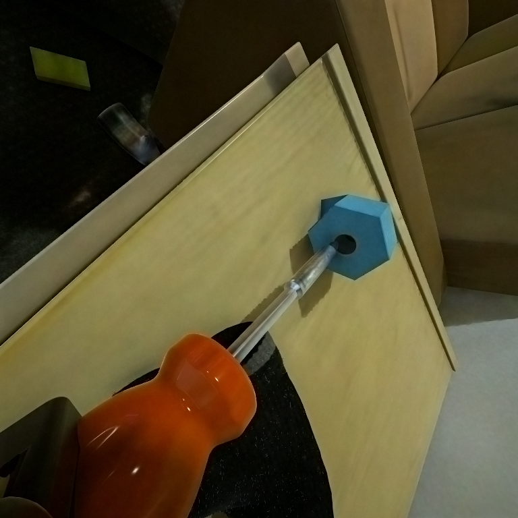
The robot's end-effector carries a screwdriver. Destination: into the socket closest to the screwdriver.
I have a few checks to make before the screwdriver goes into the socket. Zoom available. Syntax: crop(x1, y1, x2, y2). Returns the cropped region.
crop(280, 200, 380, 300)
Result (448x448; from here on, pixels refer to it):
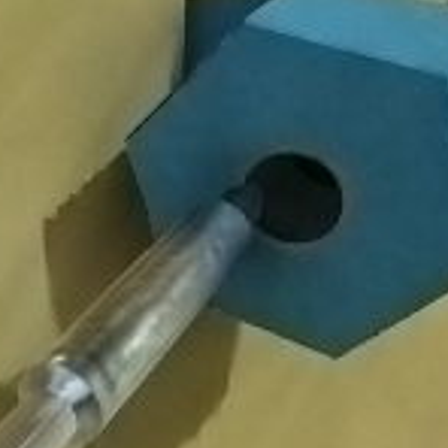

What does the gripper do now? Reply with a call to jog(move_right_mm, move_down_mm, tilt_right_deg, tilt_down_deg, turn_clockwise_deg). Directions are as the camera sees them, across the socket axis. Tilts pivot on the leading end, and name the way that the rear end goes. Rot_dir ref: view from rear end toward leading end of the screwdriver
jog(4.9, 0.1, 0, 0, 0)

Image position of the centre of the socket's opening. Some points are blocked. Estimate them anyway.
x=291, y=198

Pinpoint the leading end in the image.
x=255, y=189

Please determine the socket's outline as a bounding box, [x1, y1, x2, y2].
[242, 152, 342, 243]

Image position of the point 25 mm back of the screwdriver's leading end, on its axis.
x=189, y=262

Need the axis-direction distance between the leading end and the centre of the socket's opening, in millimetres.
0.4

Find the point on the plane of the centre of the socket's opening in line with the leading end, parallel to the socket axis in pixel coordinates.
x=256, y=188

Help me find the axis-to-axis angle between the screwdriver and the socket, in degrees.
0.4
